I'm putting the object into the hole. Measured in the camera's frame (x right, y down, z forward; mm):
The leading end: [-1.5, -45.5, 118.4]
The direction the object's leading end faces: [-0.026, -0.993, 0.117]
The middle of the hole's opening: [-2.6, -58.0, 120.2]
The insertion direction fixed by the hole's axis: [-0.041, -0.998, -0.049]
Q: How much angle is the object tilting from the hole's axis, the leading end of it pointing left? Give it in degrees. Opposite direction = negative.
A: -1
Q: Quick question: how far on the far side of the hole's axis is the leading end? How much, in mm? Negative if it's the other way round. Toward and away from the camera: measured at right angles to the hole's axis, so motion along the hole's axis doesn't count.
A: -2.4
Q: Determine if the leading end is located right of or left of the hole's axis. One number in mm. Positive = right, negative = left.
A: +0.6
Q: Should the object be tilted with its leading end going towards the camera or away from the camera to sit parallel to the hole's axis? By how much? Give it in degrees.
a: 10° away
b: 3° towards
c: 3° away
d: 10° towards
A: d
